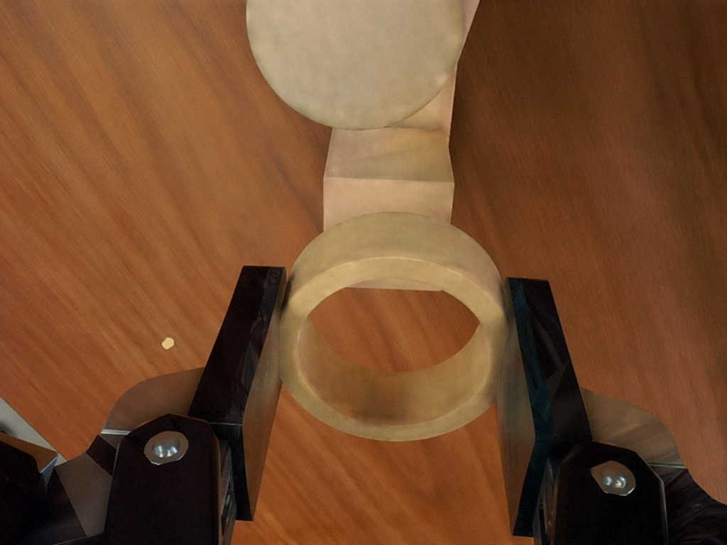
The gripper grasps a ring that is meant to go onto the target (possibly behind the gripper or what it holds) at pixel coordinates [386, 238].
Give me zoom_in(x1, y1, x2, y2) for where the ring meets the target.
zoom_in(190, 110, 550, 470)
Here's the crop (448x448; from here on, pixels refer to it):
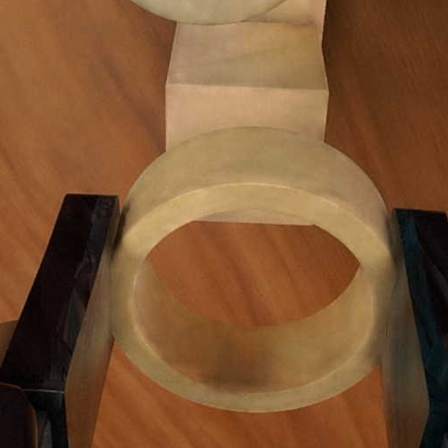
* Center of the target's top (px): (243, 159)
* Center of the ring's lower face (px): (254, 242)
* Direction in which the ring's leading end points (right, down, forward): [0.06, -0.56, 0.83]
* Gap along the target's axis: 0.0288 m
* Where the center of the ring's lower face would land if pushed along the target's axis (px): (253, 145)
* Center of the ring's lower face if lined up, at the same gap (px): (241, 258)
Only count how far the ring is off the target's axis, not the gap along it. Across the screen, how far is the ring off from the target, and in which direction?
1.8 mm to the right
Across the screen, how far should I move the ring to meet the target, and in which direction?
1.8 mm to the left
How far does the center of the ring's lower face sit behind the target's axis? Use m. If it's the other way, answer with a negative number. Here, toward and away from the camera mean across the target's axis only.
-0.0030
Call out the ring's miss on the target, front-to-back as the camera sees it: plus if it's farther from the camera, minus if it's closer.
-3.0 mm
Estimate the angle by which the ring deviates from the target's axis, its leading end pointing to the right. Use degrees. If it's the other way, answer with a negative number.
1
